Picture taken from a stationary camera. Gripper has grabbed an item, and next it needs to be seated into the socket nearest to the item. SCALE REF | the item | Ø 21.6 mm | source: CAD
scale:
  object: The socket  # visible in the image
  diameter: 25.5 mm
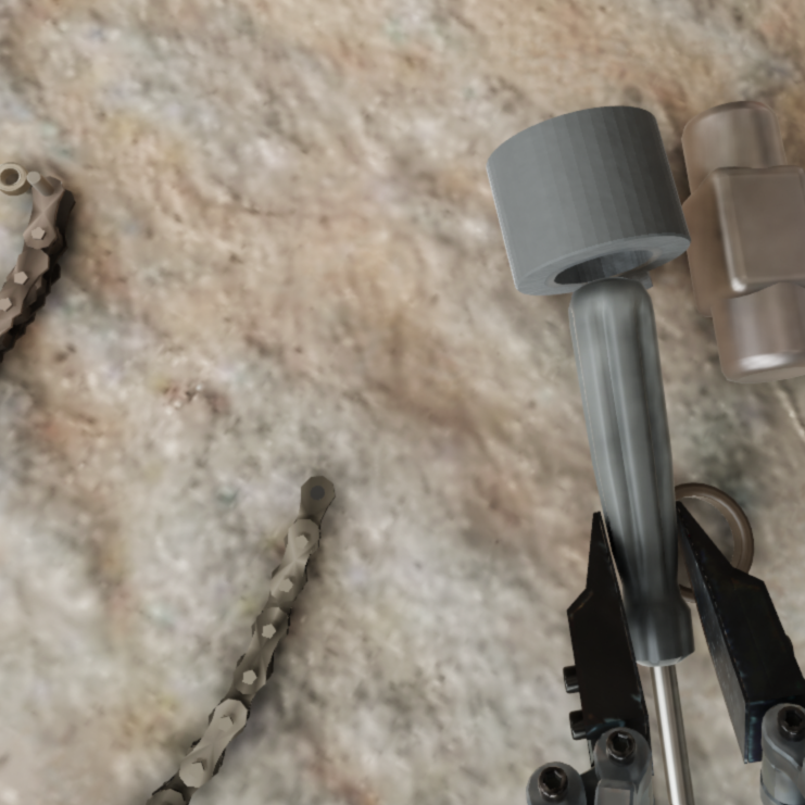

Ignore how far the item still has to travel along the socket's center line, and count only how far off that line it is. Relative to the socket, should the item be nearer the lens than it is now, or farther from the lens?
Nearer

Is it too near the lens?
No

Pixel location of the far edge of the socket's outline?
x=605, y=277

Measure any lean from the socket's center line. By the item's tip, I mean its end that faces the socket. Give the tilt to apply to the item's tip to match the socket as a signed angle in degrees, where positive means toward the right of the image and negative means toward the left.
-6°

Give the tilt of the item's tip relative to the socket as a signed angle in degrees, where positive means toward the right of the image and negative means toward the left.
+6°

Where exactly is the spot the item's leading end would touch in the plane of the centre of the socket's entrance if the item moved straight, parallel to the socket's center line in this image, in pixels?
x=603, y=271

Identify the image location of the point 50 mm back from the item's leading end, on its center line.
x=635, y=480

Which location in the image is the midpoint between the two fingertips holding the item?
x=635, y=509

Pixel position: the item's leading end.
x=606, y=281

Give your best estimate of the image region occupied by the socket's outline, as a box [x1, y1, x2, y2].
[553, 250, 653, 284]
